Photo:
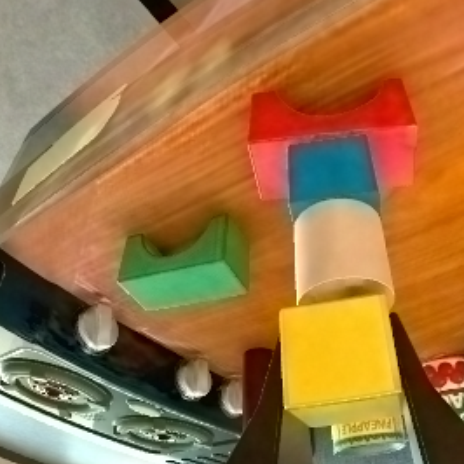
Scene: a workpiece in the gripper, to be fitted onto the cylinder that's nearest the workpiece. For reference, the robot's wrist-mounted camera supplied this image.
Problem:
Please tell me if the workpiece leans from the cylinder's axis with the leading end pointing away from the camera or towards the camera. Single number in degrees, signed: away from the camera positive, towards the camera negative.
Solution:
-7
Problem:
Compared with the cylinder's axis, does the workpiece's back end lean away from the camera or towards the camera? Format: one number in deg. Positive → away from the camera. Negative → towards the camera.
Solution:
7
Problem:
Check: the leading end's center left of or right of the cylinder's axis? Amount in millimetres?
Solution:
2.4 mm left
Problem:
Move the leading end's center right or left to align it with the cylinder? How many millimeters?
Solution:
2.4 mm right
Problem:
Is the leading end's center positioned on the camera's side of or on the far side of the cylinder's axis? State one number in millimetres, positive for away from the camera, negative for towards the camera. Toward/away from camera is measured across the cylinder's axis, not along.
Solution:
2.6
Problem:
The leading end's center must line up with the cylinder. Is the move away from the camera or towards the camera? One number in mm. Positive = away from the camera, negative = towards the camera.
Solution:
-2.6
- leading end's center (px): (339, 319)
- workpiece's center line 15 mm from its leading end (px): (345, 368)
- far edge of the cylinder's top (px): (348, 328)
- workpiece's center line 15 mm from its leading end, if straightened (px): (344, 366)
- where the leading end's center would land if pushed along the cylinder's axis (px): (338, 310)
